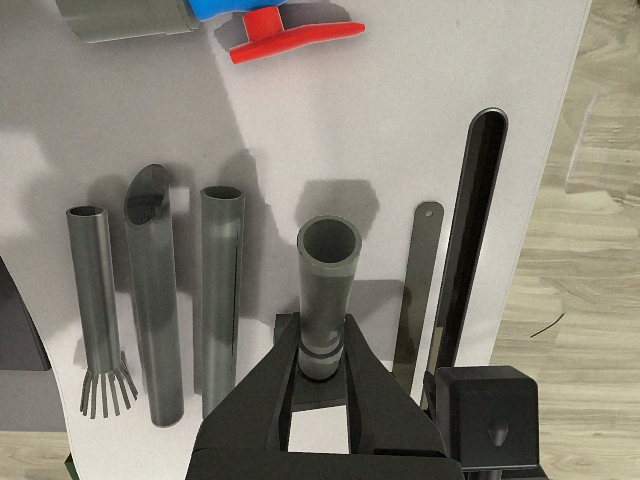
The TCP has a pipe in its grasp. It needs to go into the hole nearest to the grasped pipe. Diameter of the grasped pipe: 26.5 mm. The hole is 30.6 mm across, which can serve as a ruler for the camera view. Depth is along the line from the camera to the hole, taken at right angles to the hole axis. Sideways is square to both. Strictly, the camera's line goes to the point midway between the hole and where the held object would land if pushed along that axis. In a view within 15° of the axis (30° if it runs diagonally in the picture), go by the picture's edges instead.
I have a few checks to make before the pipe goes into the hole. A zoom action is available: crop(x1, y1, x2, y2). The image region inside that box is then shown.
crop(240, 290, 380, 430)
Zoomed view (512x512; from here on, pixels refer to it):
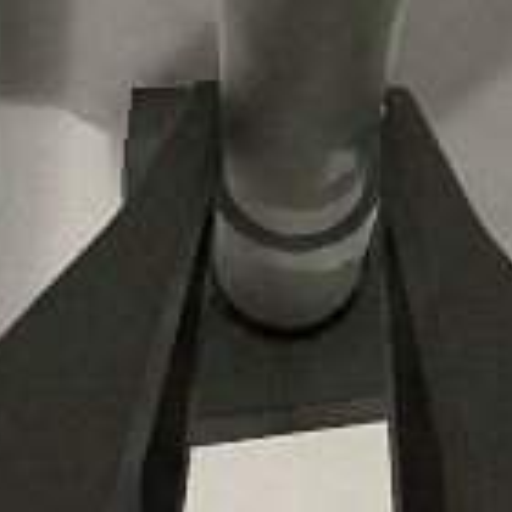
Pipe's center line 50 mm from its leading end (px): (296, 156)
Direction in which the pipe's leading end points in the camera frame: [-0.03, 0.55, 0.83]
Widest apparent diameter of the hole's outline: 173 px
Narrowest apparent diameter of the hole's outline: 165 px
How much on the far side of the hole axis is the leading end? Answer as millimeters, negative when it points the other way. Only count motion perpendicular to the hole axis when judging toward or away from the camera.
-0.2
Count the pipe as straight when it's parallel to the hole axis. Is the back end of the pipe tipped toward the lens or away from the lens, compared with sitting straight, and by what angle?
Toward the lens, 5°
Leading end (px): (287, 249)
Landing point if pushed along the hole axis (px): (286, 253)
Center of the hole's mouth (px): (284, 252)
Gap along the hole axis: 2.6 mm
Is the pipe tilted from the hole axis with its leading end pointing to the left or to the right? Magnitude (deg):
Right, 4 degrees
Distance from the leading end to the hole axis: 0.4 mm
